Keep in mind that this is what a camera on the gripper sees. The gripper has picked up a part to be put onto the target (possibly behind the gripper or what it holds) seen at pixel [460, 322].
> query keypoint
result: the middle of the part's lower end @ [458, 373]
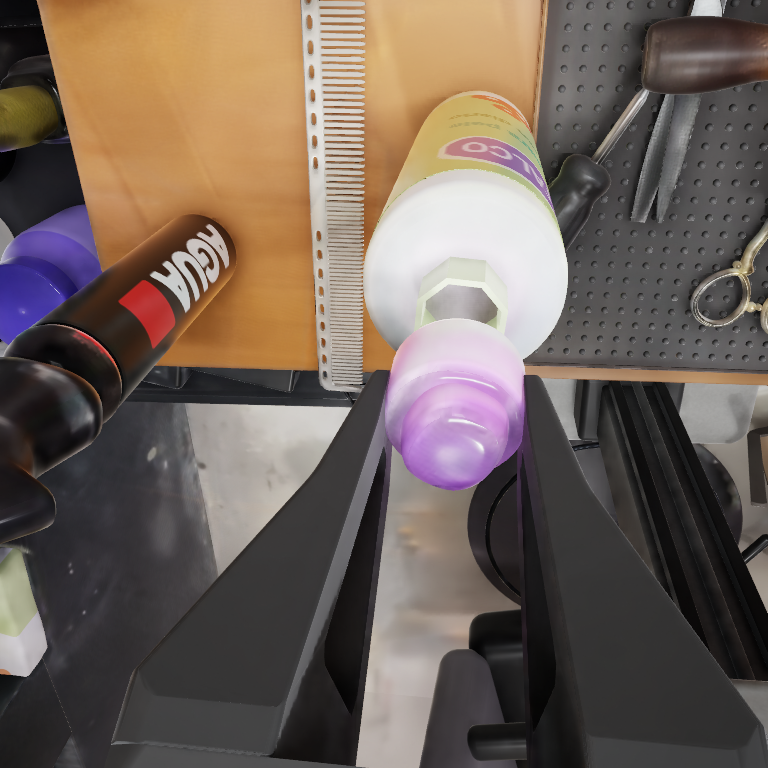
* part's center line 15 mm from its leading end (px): [453, 417]
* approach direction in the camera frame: [0.13, -0.49, 0.86]
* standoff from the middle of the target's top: 20 mm
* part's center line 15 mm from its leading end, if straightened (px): [455, 410]
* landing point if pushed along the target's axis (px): [461, 332]
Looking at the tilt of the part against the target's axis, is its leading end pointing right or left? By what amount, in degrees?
0.4° right
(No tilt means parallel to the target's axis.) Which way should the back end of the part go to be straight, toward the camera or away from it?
Toward the camera, by 6.3°.
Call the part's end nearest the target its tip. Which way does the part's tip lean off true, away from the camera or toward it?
Toward
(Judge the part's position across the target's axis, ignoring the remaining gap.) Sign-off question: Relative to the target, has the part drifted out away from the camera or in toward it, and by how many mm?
Out away from the camera, 3 mm
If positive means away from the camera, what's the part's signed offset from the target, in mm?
+3 mm
